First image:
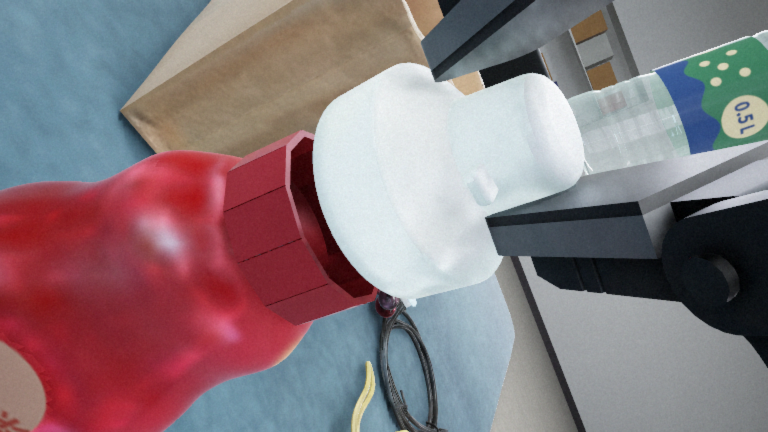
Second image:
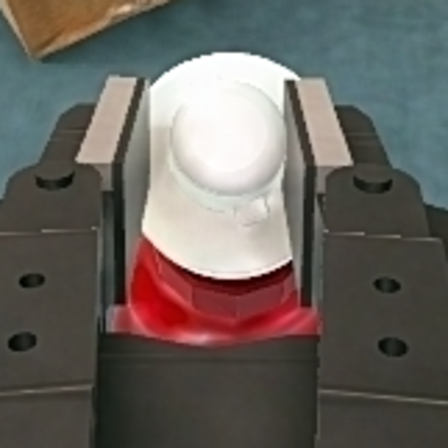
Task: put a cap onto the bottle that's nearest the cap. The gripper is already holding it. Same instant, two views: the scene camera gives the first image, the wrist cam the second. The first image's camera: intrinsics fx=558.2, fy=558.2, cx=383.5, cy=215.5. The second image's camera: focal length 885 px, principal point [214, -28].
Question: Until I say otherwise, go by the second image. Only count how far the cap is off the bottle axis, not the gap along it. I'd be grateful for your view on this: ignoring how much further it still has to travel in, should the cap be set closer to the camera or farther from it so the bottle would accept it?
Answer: closer

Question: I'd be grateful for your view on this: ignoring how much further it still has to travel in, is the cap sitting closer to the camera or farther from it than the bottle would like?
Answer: farther

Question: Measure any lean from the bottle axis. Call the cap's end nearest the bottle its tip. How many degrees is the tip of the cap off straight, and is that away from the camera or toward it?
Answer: 16°, away from the camera
